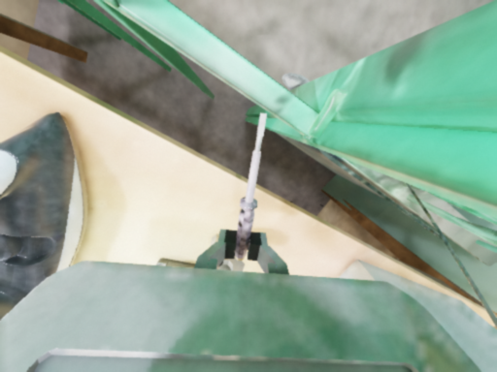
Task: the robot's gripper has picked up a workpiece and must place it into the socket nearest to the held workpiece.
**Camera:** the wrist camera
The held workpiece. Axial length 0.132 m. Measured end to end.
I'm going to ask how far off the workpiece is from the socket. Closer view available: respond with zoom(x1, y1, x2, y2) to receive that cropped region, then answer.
zoom(190, 220, 290, 320)
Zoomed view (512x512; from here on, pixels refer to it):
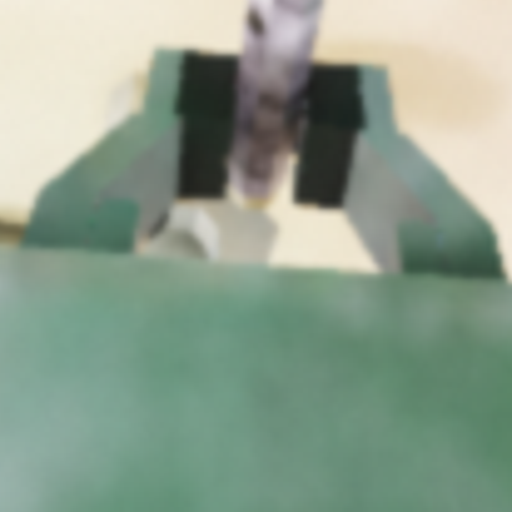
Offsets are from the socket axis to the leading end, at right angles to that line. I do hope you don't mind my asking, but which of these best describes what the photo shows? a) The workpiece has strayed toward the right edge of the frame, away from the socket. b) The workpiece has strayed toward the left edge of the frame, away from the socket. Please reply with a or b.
a
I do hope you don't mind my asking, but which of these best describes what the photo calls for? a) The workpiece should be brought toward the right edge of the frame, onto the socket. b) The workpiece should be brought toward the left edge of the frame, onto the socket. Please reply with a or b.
b
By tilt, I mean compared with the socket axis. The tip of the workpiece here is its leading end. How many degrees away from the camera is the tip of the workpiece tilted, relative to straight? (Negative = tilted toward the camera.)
-3°
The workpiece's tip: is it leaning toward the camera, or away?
toward
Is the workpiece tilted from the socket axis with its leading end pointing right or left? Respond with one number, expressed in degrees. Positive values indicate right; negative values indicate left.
7
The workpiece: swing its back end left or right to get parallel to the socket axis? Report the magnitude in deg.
Right, 7°
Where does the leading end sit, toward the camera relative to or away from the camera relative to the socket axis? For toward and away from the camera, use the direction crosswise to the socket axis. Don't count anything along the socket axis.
Away
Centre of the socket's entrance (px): [182, 242]
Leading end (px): [253, 186]
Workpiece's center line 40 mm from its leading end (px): [275, 57]
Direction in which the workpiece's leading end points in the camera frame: [-0.12, 0.78, 0.61]
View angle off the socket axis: 21°
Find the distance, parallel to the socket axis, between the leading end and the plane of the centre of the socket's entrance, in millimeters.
Unclear at this size: about 25 to 47 mm. A closer look would help.
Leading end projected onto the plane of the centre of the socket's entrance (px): [227, 245]
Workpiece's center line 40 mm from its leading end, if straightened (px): [301, 80]
